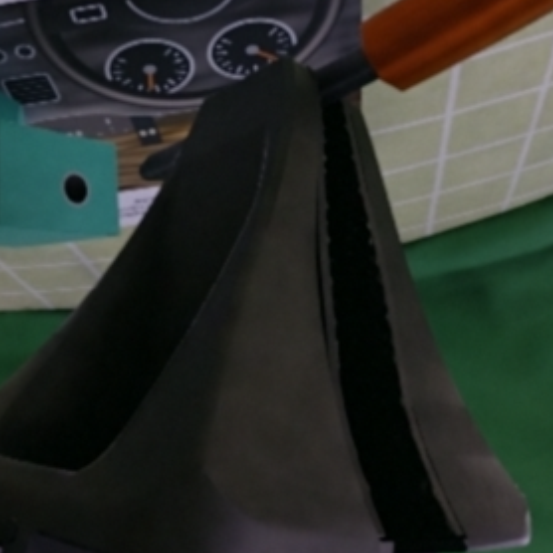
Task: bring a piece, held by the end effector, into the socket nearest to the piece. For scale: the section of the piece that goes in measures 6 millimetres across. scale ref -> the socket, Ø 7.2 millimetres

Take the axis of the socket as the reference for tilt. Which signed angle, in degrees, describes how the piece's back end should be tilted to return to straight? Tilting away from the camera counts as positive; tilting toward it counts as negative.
+7°
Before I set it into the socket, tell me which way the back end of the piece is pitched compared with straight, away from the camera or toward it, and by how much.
Toward the camera by 7°
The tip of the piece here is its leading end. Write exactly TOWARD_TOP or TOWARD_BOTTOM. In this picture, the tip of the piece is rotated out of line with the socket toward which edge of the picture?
TOWARD_BOTTOM
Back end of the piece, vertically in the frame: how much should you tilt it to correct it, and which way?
7°, down
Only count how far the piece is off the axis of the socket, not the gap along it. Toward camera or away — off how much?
2.9 mm toward the camera.
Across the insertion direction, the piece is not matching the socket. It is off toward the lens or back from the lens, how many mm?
Toward the lens, 2.9 mm.
